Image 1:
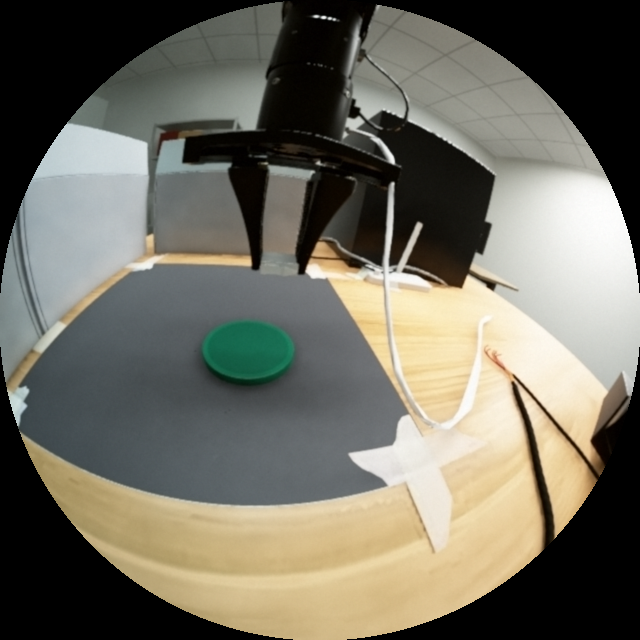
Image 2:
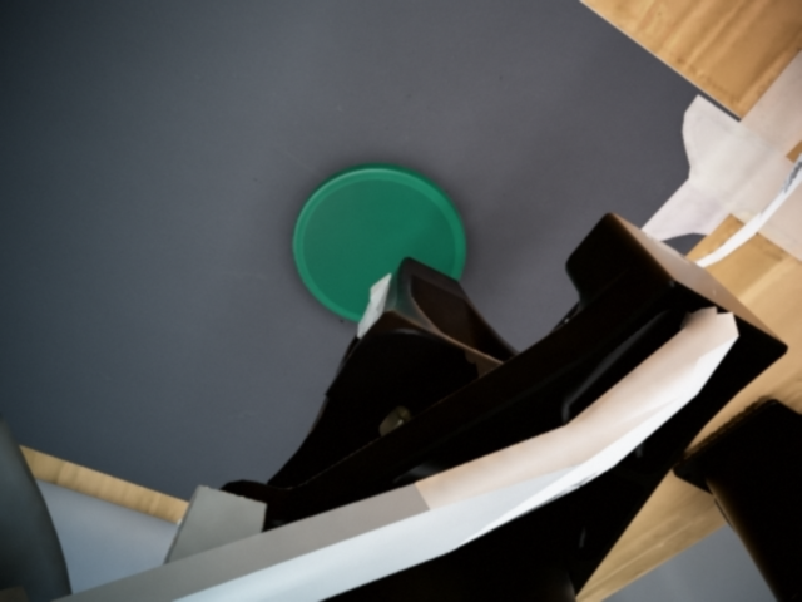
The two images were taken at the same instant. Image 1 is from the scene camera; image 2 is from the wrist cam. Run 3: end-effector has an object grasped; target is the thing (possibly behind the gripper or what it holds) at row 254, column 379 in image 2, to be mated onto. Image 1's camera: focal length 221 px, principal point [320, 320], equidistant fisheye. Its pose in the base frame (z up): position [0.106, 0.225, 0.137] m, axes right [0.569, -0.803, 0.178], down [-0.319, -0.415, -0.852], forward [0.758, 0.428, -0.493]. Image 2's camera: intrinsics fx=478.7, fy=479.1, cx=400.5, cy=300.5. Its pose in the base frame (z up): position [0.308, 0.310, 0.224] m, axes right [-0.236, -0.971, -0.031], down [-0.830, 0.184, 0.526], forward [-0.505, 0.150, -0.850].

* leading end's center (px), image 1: [278, 268]
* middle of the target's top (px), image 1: [248, 344]
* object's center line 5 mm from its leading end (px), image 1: [279, 262]
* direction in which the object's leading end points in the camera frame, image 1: [-0.19, 0.82, 0.54]
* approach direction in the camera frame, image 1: [-0.18, 0.85, 0.49]
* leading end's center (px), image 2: [407, 311]
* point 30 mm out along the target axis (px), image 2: [374, 284]
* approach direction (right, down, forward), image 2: [0.03, -0.53, 0.85]
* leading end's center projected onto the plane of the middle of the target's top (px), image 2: [410, 224]
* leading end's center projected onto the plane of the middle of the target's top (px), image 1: [271, 349]
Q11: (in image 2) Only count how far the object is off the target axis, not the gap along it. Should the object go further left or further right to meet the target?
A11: left
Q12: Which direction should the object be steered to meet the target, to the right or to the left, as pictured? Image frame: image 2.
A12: It should be steered to the left.
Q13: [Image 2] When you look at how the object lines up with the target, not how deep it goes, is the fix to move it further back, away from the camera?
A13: Yes
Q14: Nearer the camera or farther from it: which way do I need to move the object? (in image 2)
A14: Farther from it.
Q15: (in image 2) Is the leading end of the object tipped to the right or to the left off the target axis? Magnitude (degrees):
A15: 3.1 degrees left
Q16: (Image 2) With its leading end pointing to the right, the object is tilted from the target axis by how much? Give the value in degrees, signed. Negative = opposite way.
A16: -3.1
